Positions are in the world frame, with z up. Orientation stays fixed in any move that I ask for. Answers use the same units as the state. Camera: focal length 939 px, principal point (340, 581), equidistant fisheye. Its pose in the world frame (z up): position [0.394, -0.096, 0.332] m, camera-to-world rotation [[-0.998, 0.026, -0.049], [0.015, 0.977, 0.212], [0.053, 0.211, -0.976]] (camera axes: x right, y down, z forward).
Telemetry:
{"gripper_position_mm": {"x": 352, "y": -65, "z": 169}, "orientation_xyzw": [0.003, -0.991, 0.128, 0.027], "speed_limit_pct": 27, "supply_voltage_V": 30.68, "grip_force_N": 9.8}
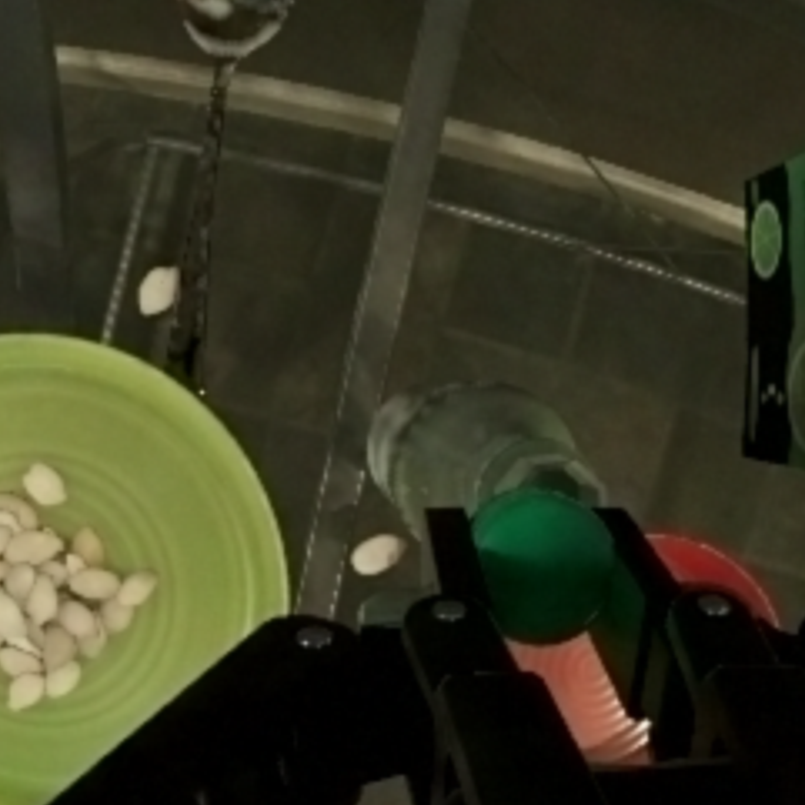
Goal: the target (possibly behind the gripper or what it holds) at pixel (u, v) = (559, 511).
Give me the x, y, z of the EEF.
{"x": 352, "y": -65, "z": 169}

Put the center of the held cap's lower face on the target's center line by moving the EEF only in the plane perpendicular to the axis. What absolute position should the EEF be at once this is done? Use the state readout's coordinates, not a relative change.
{"x": 343, "y": -72, "z": 169}
